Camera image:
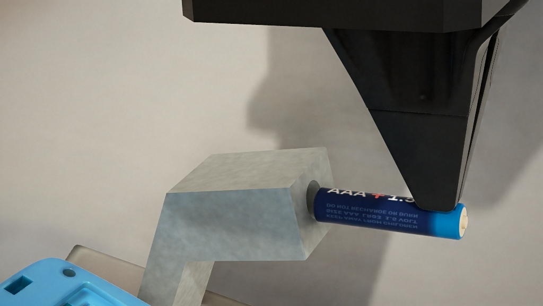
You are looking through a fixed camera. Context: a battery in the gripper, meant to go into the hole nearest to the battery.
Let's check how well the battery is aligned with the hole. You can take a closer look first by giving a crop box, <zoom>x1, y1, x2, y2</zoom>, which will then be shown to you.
<zoom>260, 106, 460, 306</zoom>
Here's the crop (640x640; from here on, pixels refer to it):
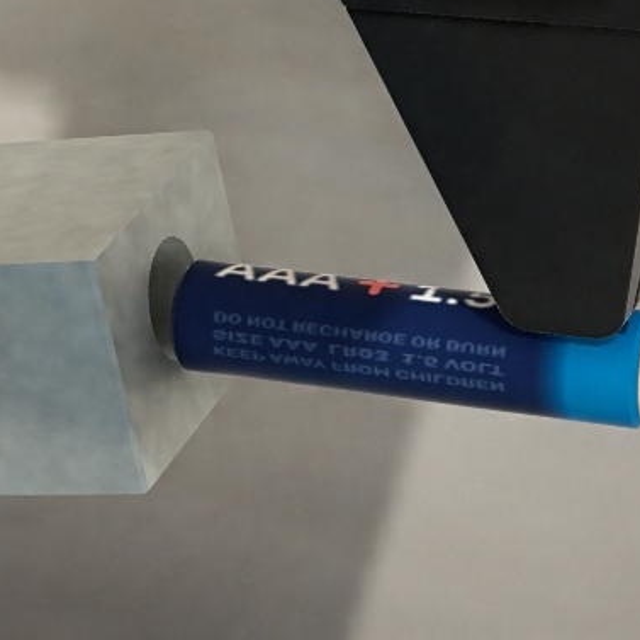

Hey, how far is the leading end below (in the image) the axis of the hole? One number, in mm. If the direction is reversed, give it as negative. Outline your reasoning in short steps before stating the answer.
Leading end at [188, 314], hole at [174, 298]
Gap along the axis ≈ 1.3 mm
Pushed straight in, it lands at [176, 314]
Its miss has a component of 16.3 px toward the bottom of the picture
Scale that way ≈ 10.25 px/mm
Offset = 16.3 / 10.25 = 1.6 mm
Final answer: 1.6

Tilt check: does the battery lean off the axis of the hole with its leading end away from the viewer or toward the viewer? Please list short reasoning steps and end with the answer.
If it were straight, the battery would be seen about 65° from end-on
It's seen about 69° from end-on
Its rear end leans 69 - 65 = 4° away from the viewer, so its leading end points toward the viewer
Final answer: Toward

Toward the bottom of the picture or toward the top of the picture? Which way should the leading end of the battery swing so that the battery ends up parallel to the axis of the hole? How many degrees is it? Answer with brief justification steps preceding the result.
Leading end at [188, 314]
30 mm back along its center line: [485, 350]
If it were straight, that would be at [480, 303]
The difference has a component of 47.4 px toward the bottom of the picture
At about 10.73 px/mm, that's 47.4 / 10.73 = 4.4 mm
Its rear end leans asin(4.4 / 30) = 8° that way, so its leading end points toward the top of the picture
Final answer: 8° down

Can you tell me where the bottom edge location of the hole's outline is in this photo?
[177, 360]

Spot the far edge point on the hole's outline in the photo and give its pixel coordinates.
[200, 297]

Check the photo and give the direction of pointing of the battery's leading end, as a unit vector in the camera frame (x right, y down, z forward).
[-0.91, -0.09, 0.41]

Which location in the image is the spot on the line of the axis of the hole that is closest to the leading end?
[187, 297]

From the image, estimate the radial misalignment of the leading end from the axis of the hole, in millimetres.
1.6
